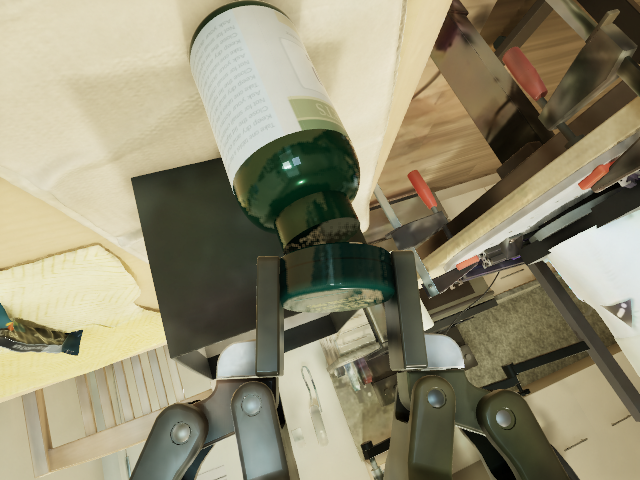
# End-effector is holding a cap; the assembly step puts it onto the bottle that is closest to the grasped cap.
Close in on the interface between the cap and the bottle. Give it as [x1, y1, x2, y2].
[240, 150, 410, 320]
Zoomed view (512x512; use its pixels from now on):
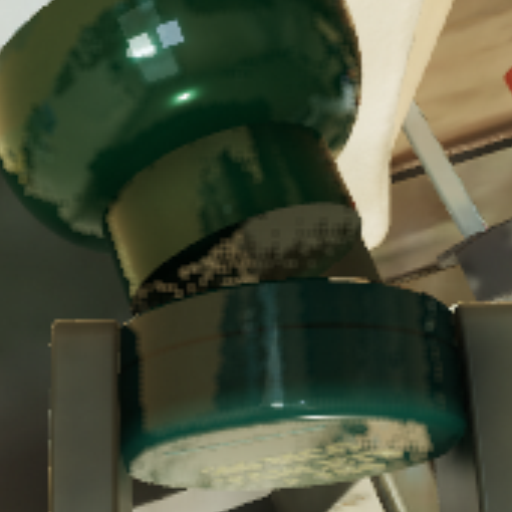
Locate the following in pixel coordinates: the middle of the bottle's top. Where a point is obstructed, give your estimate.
(248, 269)
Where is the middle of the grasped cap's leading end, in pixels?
(280, 337)
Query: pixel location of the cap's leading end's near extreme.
(258, 279)
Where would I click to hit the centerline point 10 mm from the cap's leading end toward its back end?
(288, 422)
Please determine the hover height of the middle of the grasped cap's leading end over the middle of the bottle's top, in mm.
10.8 mm
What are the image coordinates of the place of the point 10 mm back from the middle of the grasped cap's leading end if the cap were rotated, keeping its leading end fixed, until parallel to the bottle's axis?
(313, 416)
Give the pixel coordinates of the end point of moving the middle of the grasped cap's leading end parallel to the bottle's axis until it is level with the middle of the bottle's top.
(247, 257)
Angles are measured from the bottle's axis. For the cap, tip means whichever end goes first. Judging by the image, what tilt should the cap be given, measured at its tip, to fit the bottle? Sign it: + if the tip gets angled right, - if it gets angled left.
-17°
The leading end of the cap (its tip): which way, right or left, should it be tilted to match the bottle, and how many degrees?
Left, 17°
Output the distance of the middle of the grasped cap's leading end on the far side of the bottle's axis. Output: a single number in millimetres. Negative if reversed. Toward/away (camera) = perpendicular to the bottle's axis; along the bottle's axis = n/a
-4.1
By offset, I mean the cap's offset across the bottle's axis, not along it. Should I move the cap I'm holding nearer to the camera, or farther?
I should move it farther.
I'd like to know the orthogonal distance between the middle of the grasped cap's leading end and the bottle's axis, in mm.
4.1 mm
